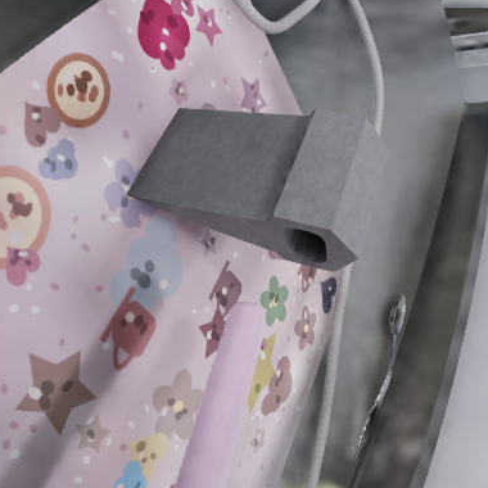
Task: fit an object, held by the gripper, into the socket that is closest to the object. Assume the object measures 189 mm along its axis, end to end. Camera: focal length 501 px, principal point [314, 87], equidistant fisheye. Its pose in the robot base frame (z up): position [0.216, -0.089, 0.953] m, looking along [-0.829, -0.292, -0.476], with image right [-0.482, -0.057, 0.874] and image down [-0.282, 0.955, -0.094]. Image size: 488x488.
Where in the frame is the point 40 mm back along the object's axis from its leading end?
[207, 454]
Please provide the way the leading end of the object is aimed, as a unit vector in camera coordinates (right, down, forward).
[0.14, -0.46, 0.88]
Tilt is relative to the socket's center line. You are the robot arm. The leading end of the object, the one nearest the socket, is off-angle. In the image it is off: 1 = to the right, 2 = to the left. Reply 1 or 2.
2
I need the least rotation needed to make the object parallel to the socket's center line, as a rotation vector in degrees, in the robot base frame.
[-13, 7, 13]
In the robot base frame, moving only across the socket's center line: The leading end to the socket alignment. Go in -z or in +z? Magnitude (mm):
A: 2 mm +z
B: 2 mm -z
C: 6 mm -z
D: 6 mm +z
D
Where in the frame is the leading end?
[249, 314]
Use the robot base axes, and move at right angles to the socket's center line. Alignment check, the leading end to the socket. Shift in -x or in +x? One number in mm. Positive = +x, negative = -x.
-3
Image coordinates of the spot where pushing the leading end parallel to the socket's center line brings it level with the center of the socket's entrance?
[279, 237]
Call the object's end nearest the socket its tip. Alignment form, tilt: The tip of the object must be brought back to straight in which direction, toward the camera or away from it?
The tip must be brought back 19° toward the camera.
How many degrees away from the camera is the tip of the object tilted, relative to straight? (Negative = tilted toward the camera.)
19°
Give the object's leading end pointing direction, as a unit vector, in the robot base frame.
[-0.67, -0.70, -0.25]
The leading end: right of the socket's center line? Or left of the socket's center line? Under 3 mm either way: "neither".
left
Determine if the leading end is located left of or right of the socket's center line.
left
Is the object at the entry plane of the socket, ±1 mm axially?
no
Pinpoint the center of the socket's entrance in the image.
[305, 246]
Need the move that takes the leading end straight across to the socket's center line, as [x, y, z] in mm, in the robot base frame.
[-3.3, 1.9, 6.3]
